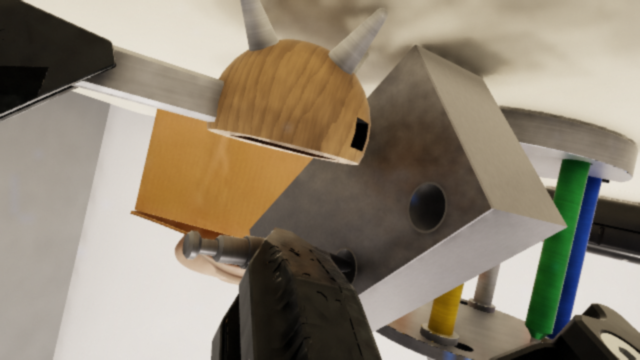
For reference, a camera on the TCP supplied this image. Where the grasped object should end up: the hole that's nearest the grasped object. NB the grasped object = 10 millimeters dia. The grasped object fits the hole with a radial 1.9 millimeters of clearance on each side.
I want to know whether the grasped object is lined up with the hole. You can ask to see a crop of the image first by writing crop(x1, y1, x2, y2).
crop(310, 210, 410, 310)
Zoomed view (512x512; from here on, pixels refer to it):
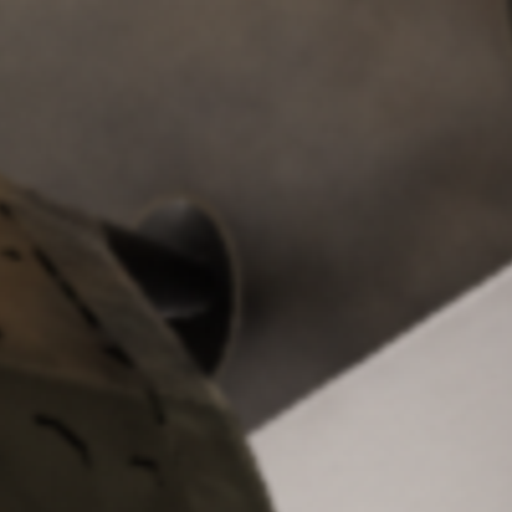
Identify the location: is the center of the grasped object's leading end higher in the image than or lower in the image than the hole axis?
higher
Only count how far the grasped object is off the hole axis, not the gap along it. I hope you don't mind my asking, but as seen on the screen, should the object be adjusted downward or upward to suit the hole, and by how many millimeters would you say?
Downward, 1.3 mm
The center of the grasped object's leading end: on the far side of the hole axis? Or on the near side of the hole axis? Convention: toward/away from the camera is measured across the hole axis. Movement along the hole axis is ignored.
near side
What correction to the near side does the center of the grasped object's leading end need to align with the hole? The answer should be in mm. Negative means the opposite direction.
-3.3
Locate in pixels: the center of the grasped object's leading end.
[200, 285]
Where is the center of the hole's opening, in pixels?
[171, 301]
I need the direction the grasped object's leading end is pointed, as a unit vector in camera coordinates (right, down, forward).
[0.84, 0.21, 0.50]
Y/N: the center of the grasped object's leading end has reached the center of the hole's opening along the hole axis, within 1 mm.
yes
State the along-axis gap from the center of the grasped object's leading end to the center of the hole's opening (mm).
0.2
